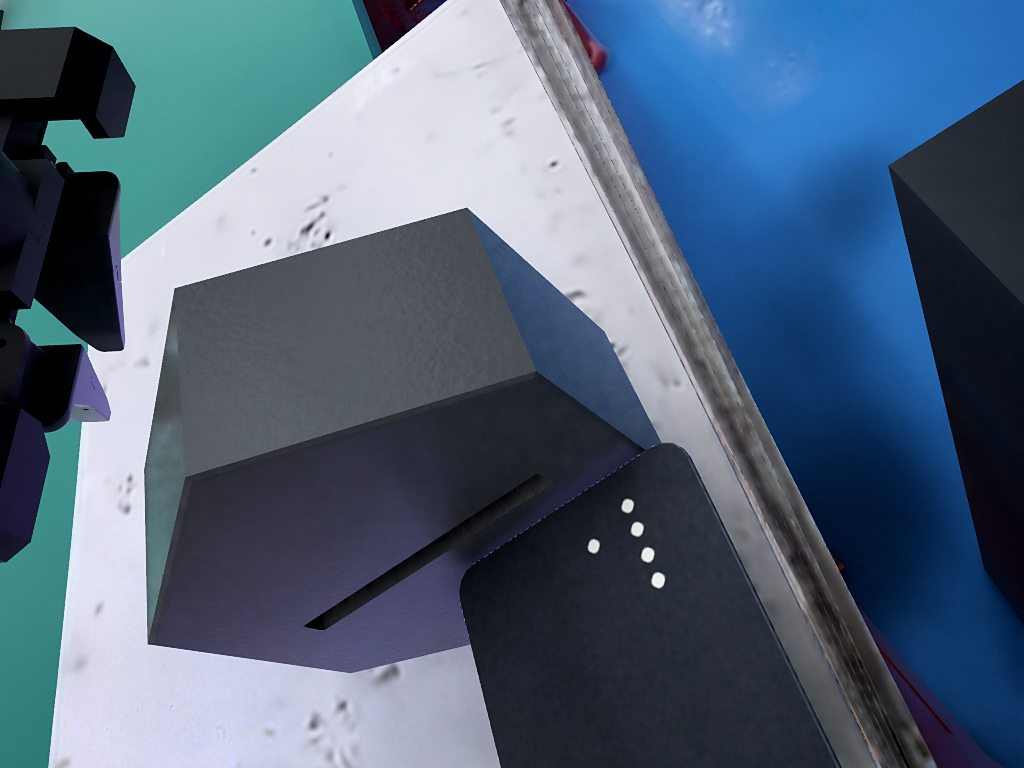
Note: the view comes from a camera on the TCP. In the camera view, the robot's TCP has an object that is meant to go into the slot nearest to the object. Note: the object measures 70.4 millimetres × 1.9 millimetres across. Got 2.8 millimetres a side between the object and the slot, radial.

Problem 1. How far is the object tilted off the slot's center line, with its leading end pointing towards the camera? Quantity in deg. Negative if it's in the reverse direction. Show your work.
If it were straight, the object would be seen about 63° from end-on
It's seen about 64° from end-on
Its back end leans 64 - 63 = 1° further from the camera, so its leading end points nearer to the camera
So: 1
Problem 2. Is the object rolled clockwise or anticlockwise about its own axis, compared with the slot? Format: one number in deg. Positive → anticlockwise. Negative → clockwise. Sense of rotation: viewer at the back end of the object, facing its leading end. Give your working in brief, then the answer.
Across its leading end, its midline runs from (463, 571) to (667, 437)
Matched to the slot, that would run from (455, 569) to (673, 442)
So it's rolled about 6° anticlockwise
So: 6
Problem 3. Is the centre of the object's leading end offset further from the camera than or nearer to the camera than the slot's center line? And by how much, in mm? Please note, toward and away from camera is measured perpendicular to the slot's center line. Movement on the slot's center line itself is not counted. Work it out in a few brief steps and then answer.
Leading end at (558, 509), slot at (422, 557)
Gap along the axis ≈ 2.0 mm
Pushed straight in, it lands at (555, 502)
Its miss has a component of 9.7 px nearer to the camera
Scale that way ≈ 1.92 px/mm
Offset = 9.7 / 1.92 = 5.1 mm
So: 5.1 mm nearer
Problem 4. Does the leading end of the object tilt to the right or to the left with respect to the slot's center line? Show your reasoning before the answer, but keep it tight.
Leading end at (558, 509)
50 mm back along its center line: (632, 721)
If it were straight, that would be at (639, 717)
The difference has a component of 7.6 px to the left
At about 4.92 px/mm, that's 7.6 / 4.92 = 1.5 mm
Its back end leans asin(1.5 / 50) = 2° that way, so its leading end points to the right
So: right
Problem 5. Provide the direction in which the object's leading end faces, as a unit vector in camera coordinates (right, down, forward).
[-0.27, -0.76, 0.59]
